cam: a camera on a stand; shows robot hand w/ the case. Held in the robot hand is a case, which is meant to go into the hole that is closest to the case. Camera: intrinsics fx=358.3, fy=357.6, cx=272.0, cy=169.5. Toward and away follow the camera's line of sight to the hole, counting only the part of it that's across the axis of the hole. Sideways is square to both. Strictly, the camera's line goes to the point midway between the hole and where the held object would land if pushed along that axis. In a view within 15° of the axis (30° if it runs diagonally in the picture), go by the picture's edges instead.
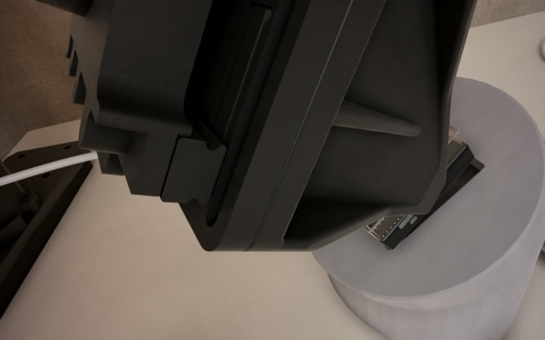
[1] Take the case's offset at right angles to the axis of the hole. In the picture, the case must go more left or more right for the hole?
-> More right

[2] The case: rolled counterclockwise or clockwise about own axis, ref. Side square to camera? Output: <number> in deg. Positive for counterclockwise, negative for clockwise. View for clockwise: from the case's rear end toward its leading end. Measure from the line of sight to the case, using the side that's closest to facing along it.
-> 10

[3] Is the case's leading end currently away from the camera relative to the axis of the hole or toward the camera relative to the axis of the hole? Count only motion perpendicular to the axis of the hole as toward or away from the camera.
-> Toward

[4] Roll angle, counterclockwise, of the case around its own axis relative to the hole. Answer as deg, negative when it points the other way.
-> 8
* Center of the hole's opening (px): (396, 174)
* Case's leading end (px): (390, 176)
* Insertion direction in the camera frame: [0.63, 0.45, 0.63]
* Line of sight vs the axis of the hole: 36 degrees
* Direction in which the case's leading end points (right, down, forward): [0.63, 0.45, 0.63]
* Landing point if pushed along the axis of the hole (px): (394, 179)
